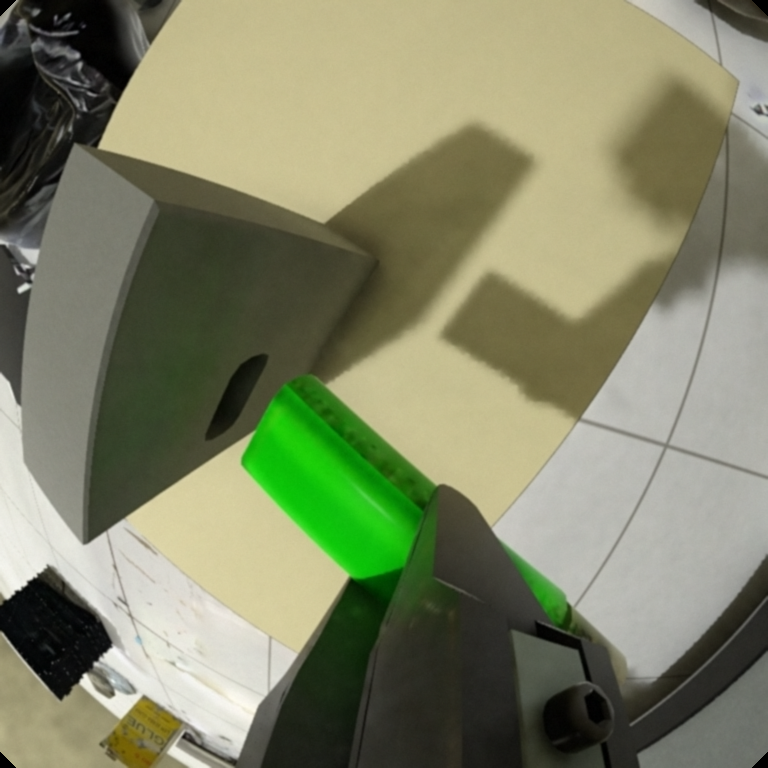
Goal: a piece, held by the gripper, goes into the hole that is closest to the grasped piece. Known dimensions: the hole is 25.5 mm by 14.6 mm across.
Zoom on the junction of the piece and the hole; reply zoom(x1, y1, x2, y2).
zoom(10, 190, 470, 650)
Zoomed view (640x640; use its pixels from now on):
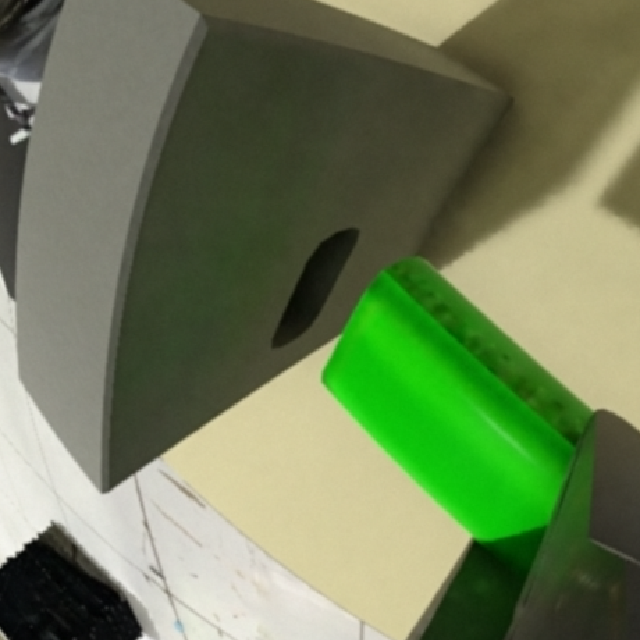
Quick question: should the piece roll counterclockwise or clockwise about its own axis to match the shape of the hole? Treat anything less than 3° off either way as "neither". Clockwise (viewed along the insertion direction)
neither
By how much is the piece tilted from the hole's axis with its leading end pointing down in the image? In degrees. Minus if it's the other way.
-6
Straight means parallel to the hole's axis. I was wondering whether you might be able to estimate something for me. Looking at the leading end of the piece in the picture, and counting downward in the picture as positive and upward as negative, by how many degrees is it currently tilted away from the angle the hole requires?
-6°
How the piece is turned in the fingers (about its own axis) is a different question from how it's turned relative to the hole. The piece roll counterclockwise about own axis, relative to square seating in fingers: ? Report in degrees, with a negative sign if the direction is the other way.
0
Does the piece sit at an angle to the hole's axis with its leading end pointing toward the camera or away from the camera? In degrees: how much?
8° away
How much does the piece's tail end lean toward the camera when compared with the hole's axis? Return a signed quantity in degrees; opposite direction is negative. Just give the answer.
8
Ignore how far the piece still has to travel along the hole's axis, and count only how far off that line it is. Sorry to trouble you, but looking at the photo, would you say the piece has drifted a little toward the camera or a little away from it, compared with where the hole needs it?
toward
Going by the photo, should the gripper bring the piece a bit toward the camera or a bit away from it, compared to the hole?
A bit away from the camera, 13.4 mm.
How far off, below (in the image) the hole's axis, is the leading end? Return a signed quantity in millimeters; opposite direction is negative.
-1.9
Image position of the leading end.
(371, 322)
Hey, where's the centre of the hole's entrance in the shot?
(314, 290)
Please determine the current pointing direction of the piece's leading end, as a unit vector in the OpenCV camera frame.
[-0.74, -0.64, 0.22]
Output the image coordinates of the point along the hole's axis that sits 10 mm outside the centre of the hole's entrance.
(358, 327)
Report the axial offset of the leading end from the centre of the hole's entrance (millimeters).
14.2
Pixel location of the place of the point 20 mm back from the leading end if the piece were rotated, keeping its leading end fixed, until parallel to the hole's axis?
(487, 413)
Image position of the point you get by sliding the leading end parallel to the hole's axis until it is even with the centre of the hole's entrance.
(298, 260)
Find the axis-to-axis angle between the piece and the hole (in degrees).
10
